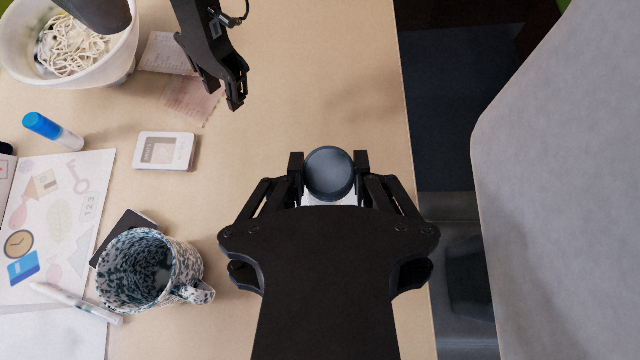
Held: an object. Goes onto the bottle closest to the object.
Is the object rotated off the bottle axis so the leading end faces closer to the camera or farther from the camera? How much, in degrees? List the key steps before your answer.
Leading end at [329, 177]
10 mm back along its center line: [328, 173]
If it were straight, that would be at [328, 171]
The difference has a component of 1.8 px closer to the camera
At about 1.62 px/mm, that's 1.8 / 1.62 = 1.1 mm
Its back end leans asin(1.1 / 10) = 6° that way, so its leading end points farther from the camera
=> 6 deg farther
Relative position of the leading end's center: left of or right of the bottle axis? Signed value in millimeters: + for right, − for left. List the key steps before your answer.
Leading end at [329, 177], bottle at [323, 189]
Gap along the axis ≈ 58.0 mm
Pushed straight on, it lands at [331, 201]
Its miss has a component of 6.7 px right
Scale that way ≈ 1.27 px/mm
Offset = 6.7 / 1.27 = 5.3 mm
=> 5.3
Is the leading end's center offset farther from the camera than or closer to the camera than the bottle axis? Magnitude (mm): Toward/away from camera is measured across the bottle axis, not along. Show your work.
Leading end at [329, 177], bottle at [323, 189]
Gap along the axis ≈ 58.0 mm
Pushed straight on, it lands at [331, 201]
Its miss has a component of 12.7 px closer to the camera
Scale that way ≈ 1.23 px/mm
Offset = 12.7 / 1.23 = 10.3 mm
=> 10.3 mm closer
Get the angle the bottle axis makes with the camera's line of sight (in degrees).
17
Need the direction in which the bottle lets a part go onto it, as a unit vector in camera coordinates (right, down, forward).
[0.06, 0.31, 0.95]
